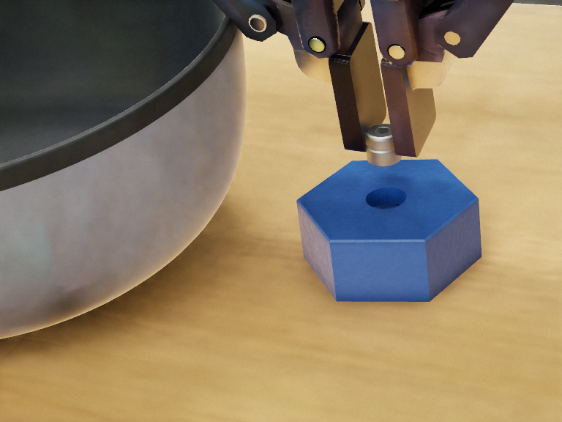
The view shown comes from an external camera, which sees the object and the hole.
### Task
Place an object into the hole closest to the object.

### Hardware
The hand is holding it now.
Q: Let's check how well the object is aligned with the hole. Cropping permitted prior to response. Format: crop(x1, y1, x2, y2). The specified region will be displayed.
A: crop(330, 110, 450, 230)
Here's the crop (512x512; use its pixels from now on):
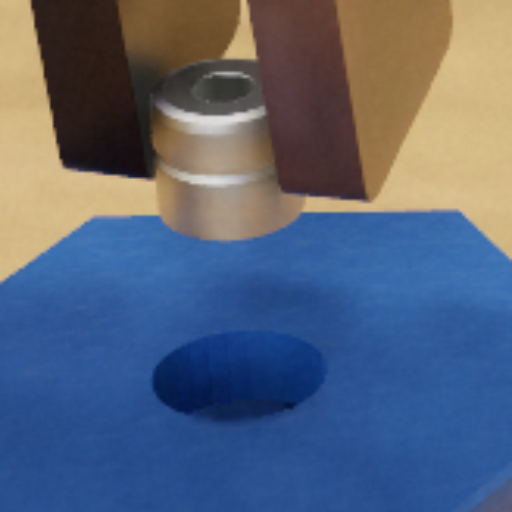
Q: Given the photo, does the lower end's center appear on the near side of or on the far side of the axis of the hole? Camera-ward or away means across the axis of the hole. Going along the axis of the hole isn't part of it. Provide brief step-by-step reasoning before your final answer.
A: Lower end at (232, 207), hole at (239, 374)
Gap along the axis ≈ 12.5 mm
Pushed straight in, it lands at (245, 352)
Its miss has a component of 21.9 px to the far side
Scale that way ≈ 6.64 px/mm
Offset = 21.9 / 6.64 = 3.3 mm
Answer: Far side
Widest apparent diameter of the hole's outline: 176 px
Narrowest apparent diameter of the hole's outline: 88 px
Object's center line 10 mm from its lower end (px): (223, 88)
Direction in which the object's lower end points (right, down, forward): [0.10, 0.86, 0.50]
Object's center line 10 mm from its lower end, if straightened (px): (221, 89)
